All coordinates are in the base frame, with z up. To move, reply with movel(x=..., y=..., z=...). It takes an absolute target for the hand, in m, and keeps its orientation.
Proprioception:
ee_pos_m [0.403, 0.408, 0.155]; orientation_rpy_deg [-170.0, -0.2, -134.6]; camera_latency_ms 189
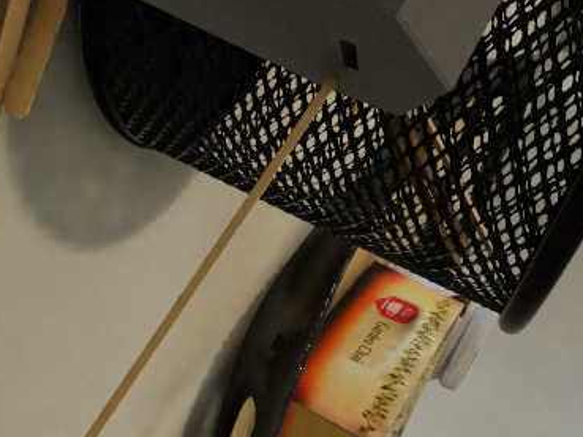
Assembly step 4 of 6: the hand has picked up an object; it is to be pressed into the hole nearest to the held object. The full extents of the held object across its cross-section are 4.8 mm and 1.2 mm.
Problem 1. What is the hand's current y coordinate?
0.408

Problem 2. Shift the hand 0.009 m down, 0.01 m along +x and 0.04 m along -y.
movel(x=0.413, y=0.368, z=0.146)
